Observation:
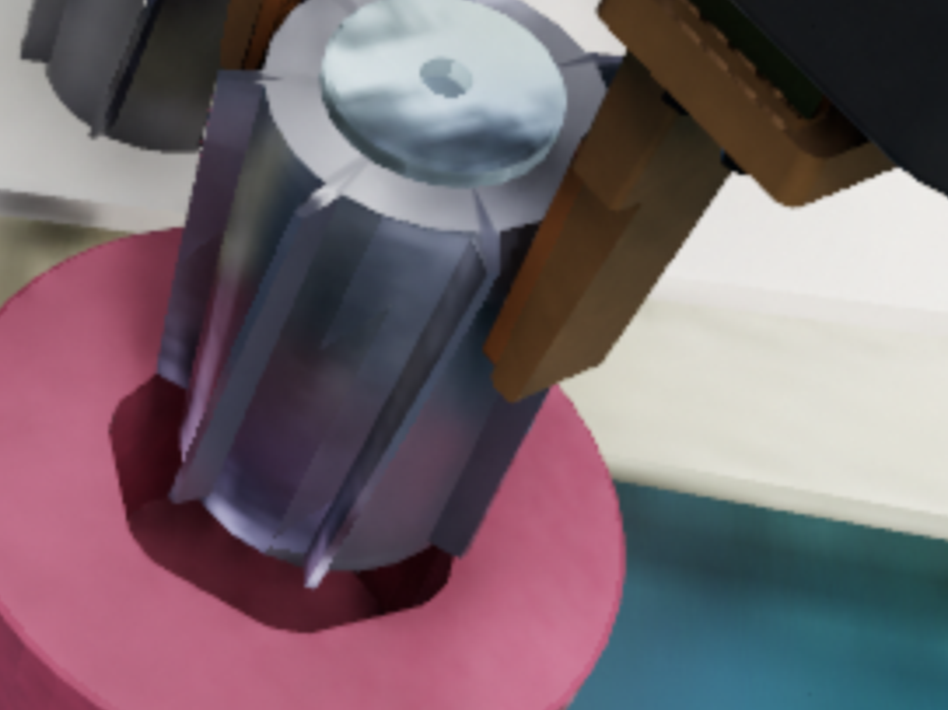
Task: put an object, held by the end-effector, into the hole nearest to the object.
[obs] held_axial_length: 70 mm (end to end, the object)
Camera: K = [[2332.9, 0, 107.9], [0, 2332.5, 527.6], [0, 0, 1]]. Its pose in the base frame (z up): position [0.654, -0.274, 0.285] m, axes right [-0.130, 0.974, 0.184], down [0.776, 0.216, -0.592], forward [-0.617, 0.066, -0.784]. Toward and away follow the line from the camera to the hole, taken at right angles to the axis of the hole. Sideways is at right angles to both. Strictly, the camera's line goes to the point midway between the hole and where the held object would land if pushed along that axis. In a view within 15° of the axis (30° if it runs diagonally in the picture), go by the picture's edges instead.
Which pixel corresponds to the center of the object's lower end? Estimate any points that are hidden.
(324, 448)

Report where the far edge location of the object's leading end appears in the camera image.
(366, 343)

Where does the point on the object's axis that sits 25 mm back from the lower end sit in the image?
(362, 332)

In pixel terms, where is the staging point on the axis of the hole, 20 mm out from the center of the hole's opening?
(329, 382)

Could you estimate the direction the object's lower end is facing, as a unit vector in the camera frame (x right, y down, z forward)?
[-0.12, 0.56, 0.82]

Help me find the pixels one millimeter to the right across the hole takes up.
7.4

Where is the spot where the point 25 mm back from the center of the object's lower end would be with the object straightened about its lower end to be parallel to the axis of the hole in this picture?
(375, 325)

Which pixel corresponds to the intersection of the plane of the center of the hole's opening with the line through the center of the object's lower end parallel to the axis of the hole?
(320, 459)

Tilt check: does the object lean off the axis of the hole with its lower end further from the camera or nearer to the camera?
Further

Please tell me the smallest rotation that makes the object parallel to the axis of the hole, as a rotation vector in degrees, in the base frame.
[-4, -3, 0]

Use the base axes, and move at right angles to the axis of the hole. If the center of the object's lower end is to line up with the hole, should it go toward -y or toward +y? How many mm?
-y, 3.8 mm

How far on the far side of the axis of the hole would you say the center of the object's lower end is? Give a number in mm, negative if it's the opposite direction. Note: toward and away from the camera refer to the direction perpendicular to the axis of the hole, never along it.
4.9

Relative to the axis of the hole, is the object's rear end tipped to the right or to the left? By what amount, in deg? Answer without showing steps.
Left, 2.7 deg

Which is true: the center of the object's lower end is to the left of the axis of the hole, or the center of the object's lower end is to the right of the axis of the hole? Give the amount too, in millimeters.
Right, 2.8 mm

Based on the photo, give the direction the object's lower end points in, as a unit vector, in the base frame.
[-0.06, 0.06, -1.00]

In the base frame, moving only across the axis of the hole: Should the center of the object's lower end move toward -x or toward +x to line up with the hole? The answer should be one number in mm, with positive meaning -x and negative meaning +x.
-4.2

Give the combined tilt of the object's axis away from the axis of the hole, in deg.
5.0 deg
